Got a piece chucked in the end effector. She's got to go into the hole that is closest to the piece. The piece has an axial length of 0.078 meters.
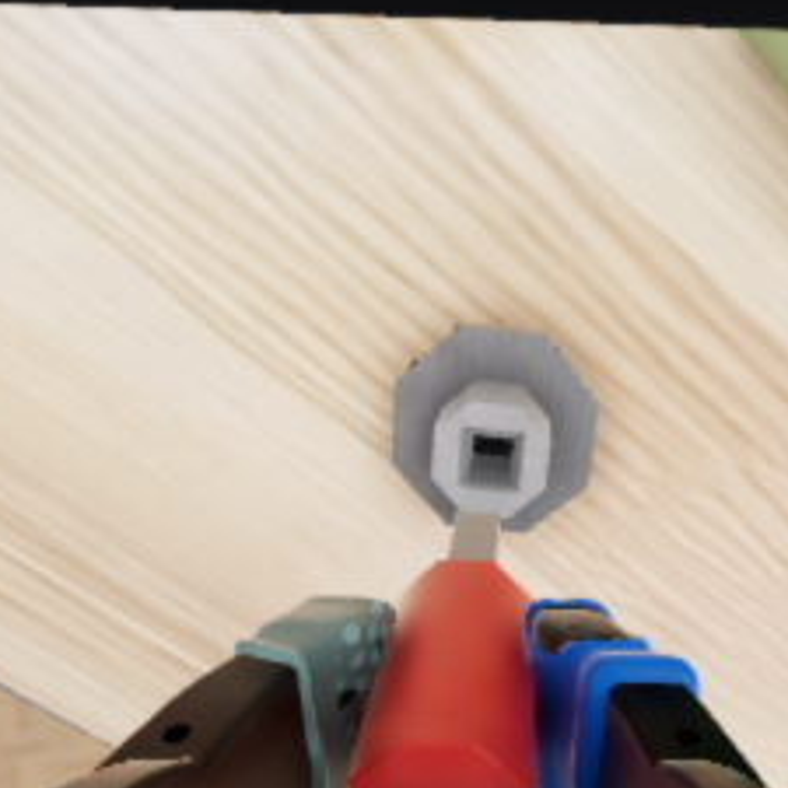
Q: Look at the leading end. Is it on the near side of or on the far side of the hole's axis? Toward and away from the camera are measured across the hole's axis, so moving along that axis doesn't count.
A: far side

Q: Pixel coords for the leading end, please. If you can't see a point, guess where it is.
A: (478, 528)

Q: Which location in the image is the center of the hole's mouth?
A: (490, 460)

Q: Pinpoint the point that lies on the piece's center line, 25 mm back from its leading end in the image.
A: (470, 590)

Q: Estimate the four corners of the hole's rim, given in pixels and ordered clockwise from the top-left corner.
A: (463, 429), (522, 435), (516, 491), (459, 485)

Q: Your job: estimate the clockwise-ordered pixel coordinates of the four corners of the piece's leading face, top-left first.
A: (458, 509), (498, 510), (498, 547), (458, 546)

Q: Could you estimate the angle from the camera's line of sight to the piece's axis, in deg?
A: 22.5°

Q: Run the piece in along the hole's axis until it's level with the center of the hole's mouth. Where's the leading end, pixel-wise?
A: (486, 475)
